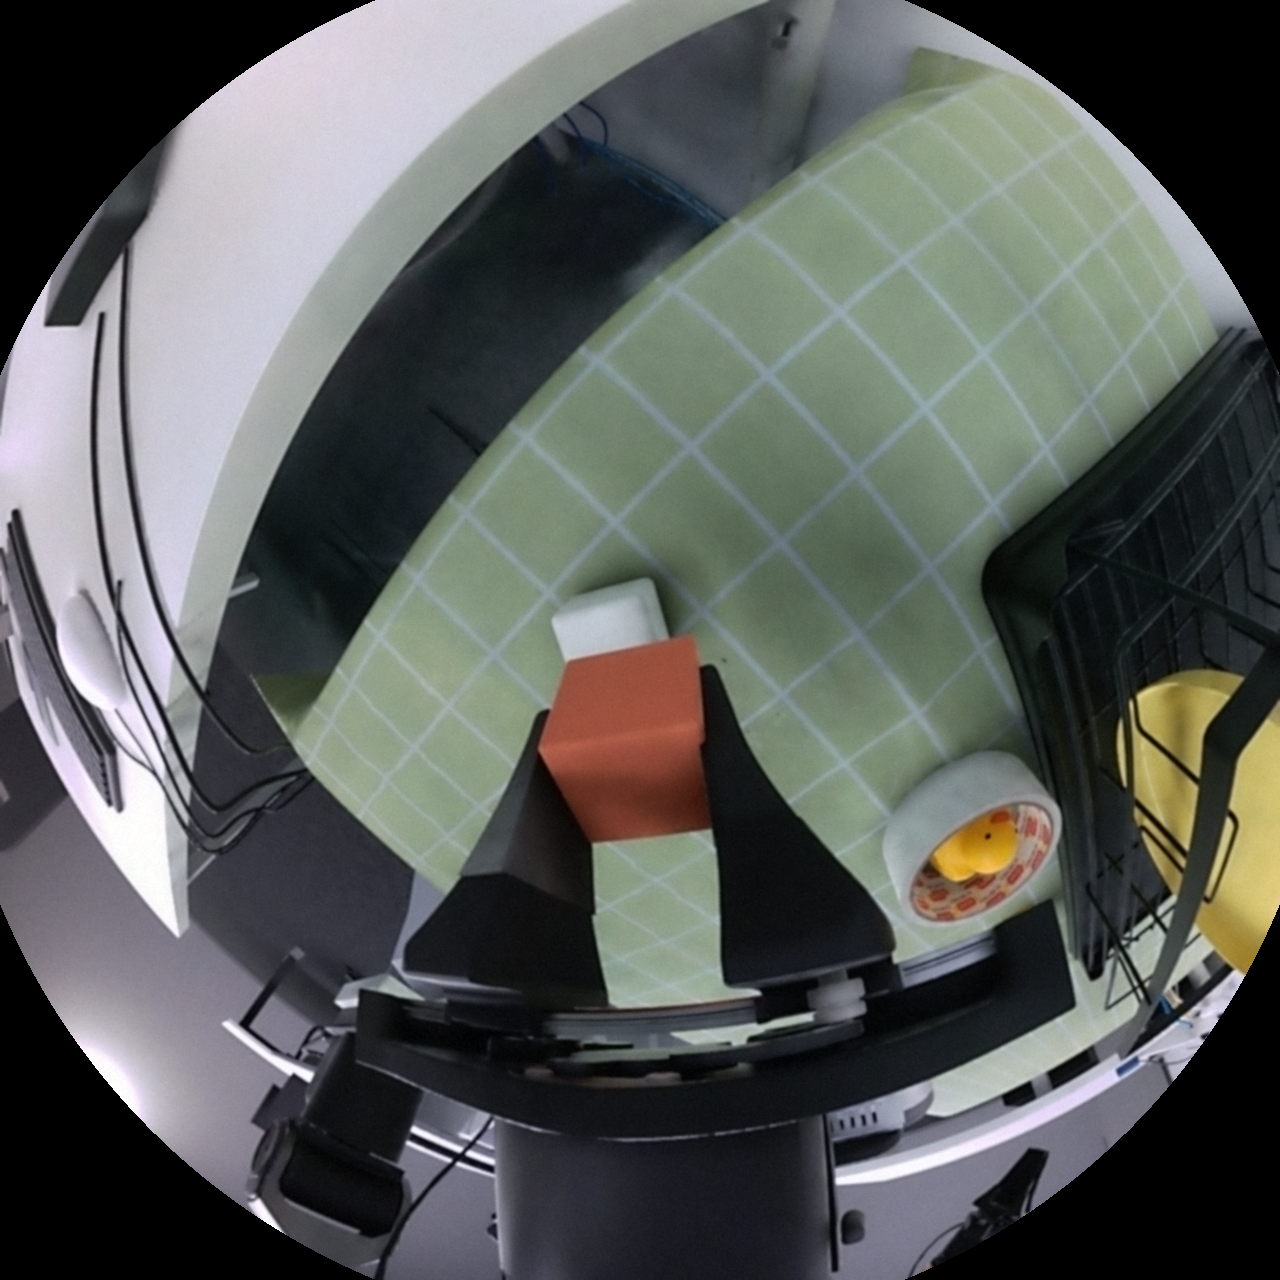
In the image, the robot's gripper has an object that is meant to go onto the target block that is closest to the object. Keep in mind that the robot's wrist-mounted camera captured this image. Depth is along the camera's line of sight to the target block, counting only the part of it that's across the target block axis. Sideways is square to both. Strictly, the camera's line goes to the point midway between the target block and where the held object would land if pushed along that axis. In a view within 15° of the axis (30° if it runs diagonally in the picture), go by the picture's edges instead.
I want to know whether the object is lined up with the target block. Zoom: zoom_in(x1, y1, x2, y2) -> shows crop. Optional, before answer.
zoom_in(490, 470, 820, 800)
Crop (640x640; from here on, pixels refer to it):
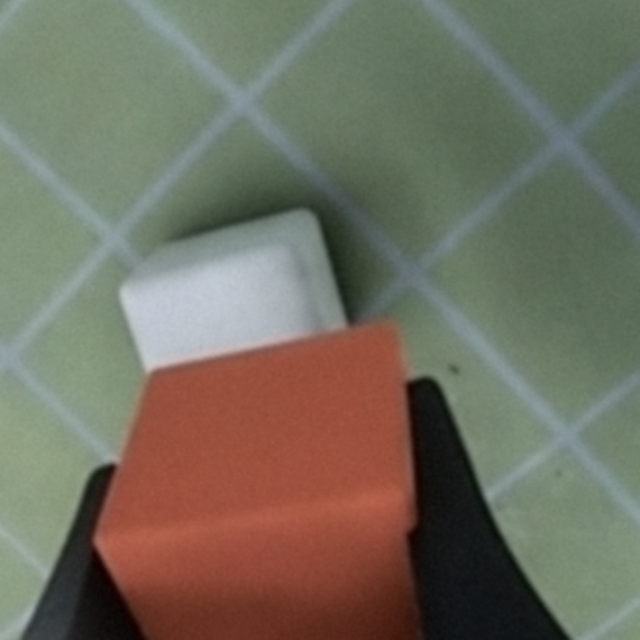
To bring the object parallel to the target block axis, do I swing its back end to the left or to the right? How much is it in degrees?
Left, 8°
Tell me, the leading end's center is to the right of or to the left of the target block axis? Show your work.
Leading end at (301, 442), target block at (228, 349)
Gap along the axis ≈ 28.4 mm
Pushed straight on, it lands at (322, 367)
Its miss has a component of 94.2 px to the right
Scale that way ≈ 5.77 px/mm
Offset = 94.2 / 5.77 = 16.3 mm
Answer: Right
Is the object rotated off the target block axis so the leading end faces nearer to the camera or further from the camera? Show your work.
Leading end at (301, 442)
30 mm back along its center line: (290, 592)
If it were straight, that would be at (269, 558)
The difference has a component of 26.1 px further from the camera
At about 6.8 px/mm, that's 26.1 / 6.8 = 3.8 mm
Its back end leans asin(3.8 / 30) = 7° that way, so its leading end points nearer to the camera
Answer: Nearer
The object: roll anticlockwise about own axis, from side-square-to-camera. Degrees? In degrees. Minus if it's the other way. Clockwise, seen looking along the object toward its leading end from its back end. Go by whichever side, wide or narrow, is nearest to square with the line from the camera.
18
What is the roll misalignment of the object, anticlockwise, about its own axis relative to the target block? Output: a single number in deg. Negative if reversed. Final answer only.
-2
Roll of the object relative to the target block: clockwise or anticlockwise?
Clockwise
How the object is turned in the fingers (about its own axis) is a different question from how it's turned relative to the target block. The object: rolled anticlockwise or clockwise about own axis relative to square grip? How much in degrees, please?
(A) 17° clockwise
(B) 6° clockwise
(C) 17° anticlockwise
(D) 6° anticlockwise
B
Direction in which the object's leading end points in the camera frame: [0.05, -0.50, 0.86]
